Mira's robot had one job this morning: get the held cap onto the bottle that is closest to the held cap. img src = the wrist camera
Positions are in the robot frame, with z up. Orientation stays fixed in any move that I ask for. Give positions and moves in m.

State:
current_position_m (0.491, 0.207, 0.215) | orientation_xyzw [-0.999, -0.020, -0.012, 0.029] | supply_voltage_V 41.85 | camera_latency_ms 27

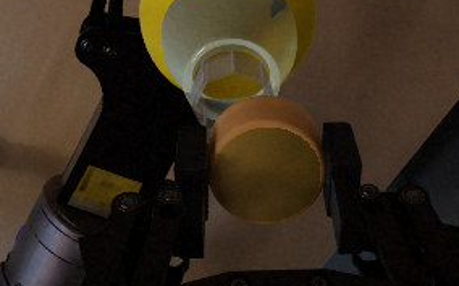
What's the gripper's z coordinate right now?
0.215 m
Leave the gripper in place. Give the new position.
(0.491, 0.207, 0.215)
